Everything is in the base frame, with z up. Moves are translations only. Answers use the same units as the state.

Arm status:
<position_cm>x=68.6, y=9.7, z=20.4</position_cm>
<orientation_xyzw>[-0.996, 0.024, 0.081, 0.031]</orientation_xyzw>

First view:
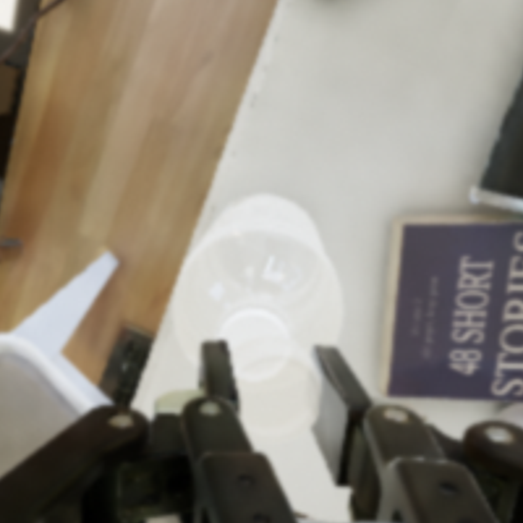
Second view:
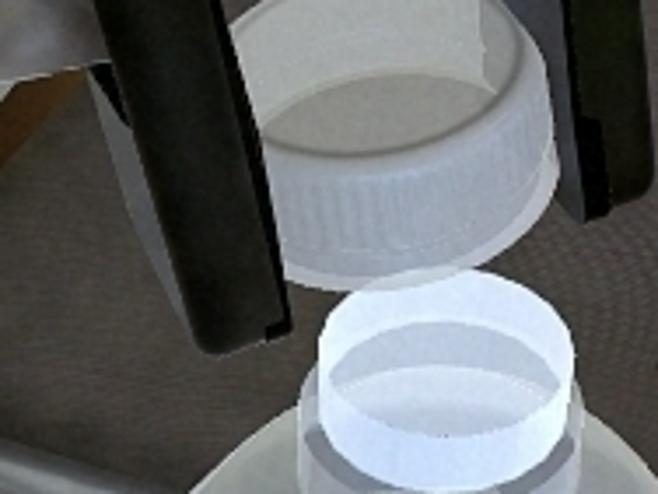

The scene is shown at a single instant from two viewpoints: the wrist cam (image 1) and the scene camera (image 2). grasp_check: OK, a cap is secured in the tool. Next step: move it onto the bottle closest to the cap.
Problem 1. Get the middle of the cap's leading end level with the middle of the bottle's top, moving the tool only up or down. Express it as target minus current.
x=0.0, y=0.0, z=-1.7
